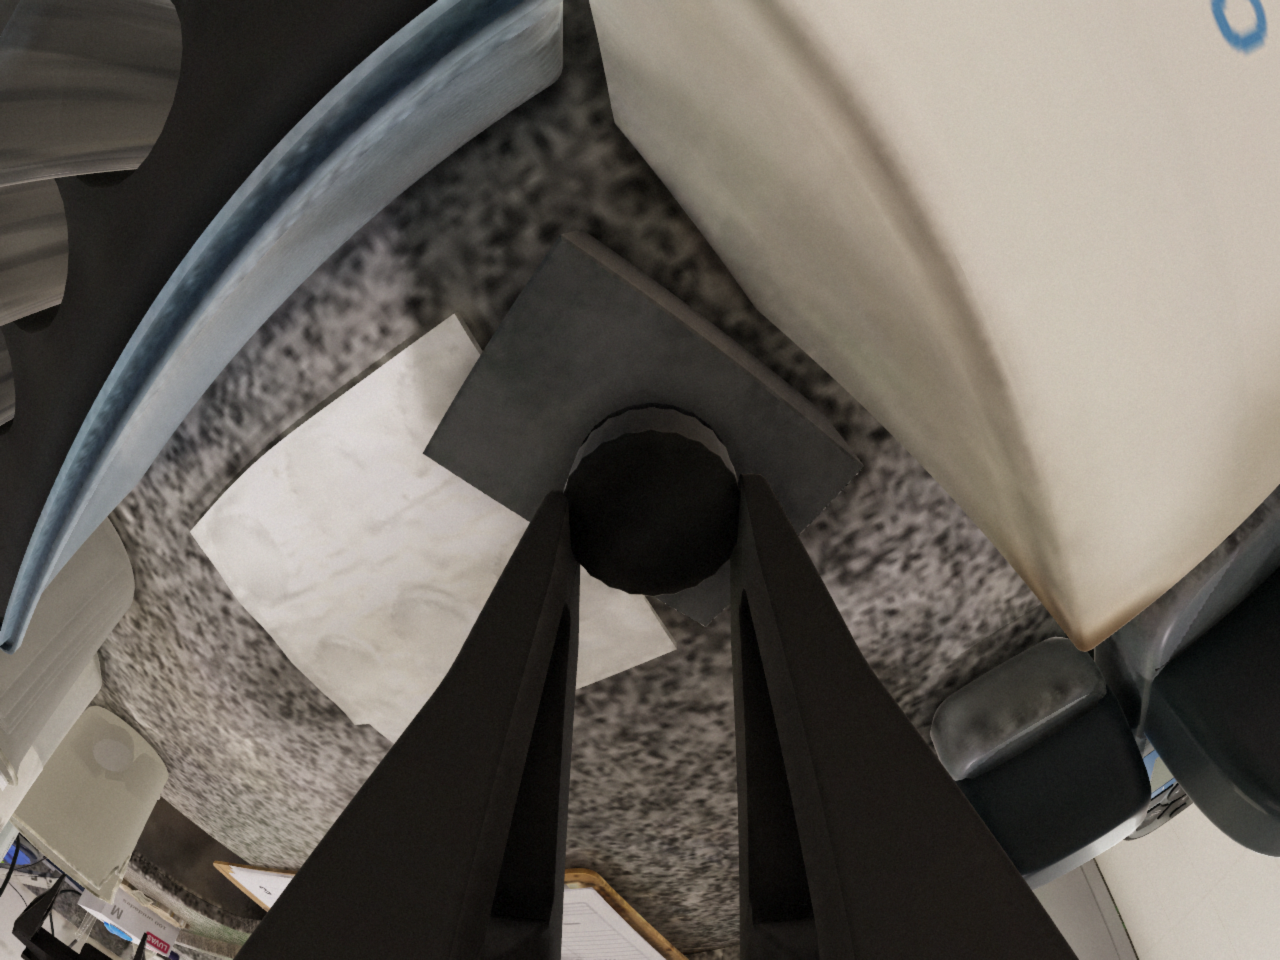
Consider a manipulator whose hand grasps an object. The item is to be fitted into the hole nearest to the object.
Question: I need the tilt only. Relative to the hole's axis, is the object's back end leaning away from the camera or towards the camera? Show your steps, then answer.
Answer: Leading end at [652, 484]
10 mm back along its center line: [652, 512]
If it were straight, that would be at [653, 516]
The difference has a component of 3.9 px towards the camera
At about 6.16 px/mm, that's 3.9 / 6.16 = 0.6 mm
Its back end leans asin(0.6 / 10) = 3° that way, so its leading end points away from the camera
Answer: towards
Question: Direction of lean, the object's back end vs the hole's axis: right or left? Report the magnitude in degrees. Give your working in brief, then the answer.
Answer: Leading end at [652, 484]
10 mm back along its center line: [652, 512]
If it were straight, that would be at [653, 516]
The difference has a component of 0.5 px left
At about 7.11 px/mm, that's 0.5 / 7.11 = 0.1 mm
Its back end leans asin(0.1 / 10) = 1° that way, so its leading end points right
Answer: 1° left
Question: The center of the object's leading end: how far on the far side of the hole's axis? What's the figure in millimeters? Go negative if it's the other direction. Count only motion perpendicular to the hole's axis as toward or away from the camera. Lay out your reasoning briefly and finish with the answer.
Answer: Leading end at [652, 484], hole at [652, 476]
Gap along the axis ≈ 10.9 mm
Pushed straight in, it lands at [652, 455]
Its miss has a component of 21.0 px towards the camera
Scale that way ≈ 5.18 px/mm
Offset = 21.0 / 5.18 = 4.1 mm
Answer: -4.1
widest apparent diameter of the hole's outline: 155 px
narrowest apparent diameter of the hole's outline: 139 px
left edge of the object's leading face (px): [571, 485]
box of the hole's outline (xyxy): [574, 402, 730, 542]
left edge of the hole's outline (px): [574, 478]
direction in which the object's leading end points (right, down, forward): [0.02, -0.39, 0.92]
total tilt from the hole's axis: 4°
